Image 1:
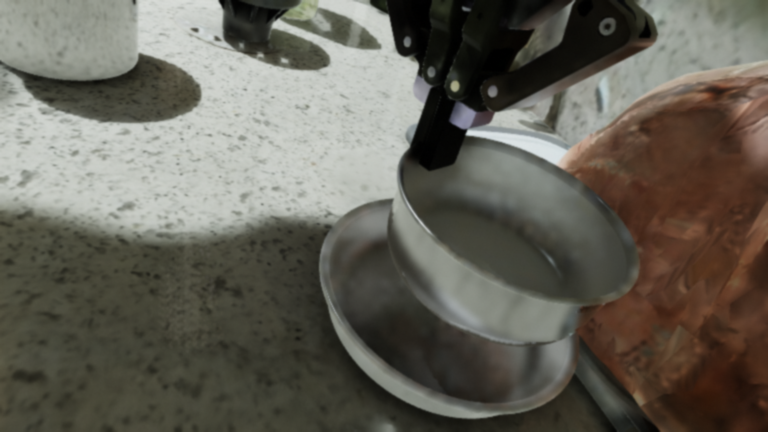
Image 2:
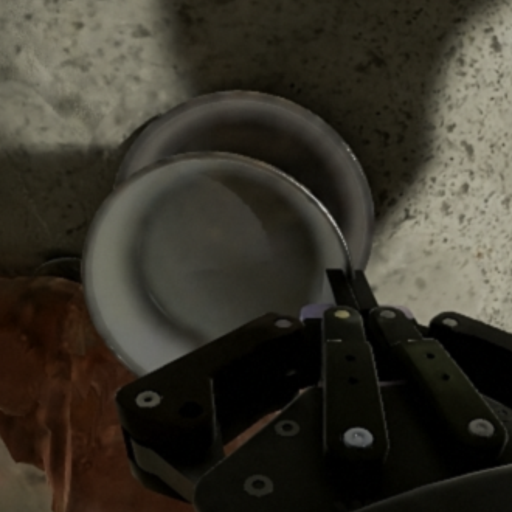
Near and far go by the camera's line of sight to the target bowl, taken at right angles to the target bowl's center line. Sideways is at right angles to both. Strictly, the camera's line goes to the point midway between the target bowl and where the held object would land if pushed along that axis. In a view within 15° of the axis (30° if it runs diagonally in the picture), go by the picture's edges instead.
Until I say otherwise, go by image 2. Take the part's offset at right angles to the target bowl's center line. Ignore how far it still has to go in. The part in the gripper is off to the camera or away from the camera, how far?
Away from the camera, 13 mm.

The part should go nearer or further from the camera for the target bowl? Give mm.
Nearer, 13 mm.

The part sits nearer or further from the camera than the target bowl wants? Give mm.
Further, 13 mm.

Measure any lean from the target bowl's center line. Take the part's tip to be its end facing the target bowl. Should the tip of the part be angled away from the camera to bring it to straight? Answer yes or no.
no
